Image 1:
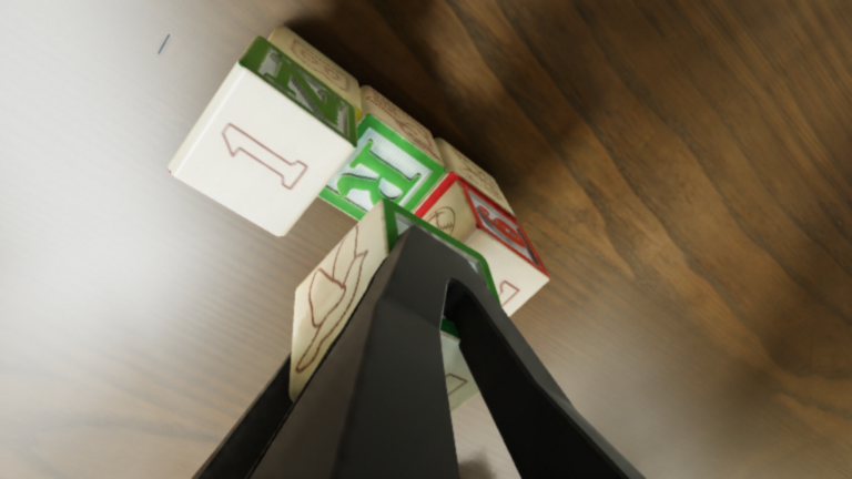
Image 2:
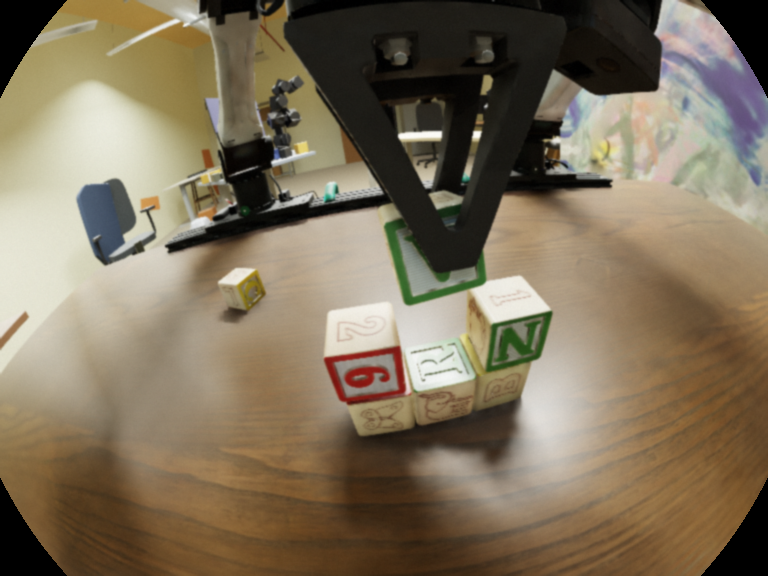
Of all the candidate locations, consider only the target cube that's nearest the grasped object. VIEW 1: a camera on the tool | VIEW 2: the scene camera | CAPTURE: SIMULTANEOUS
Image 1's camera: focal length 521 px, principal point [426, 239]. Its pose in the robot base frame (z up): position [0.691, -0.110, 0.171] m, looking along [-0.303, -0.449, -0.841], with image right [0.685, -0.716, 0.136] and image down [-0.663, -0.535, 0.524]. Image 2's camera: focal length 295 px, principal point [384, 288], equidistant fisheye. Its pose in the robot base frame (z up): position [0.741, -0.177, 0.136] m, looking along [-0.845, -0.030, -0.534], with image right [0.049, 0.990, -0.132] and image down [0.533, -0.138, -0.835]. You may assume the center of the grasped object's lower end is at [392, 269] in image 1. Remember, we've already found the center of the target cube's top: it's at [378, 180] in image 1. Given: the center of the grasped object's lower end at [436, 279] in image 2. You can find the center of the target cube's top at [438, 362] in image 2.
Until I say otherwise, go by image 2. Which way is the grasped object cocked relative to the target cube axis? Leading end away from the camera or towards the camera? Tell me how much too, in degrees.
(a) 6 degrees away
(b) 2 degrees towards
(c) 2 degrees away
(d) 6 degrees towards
d

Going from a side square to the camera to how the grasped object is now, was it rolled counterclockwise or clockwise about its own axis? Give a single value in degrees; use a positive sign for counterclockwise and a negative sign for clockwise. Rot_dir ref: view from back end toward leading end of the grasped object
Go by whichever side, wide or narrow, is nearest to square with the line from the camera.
10

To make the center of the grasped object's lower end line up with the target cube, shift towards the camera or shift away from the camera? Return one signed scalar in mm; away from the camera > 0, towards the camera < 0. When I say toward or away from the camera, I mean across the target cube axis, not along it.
0.4

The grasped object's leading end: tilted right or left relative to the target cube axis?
right

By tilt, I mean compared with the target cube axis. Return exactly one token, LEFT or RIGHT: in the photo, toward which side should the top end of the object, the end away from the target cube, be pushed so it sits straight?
RIGHT

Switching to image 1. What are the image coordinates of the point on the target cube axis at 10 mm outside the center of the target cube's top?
[381, 195]

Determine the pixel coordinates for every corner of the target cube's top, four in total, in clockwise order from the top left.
[367, 110], [450, 169], [388, 240], [306, 191]

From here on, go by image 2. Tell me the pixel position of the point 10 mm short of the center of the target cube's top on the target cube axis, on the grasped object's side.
[438, 347]

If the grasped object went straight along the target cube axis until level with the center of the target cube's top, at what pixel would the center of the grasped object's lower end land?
[438, 362]

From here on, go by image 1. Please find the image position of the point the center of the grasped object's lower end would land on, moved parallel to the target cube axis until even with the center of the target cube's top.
[379, 178]
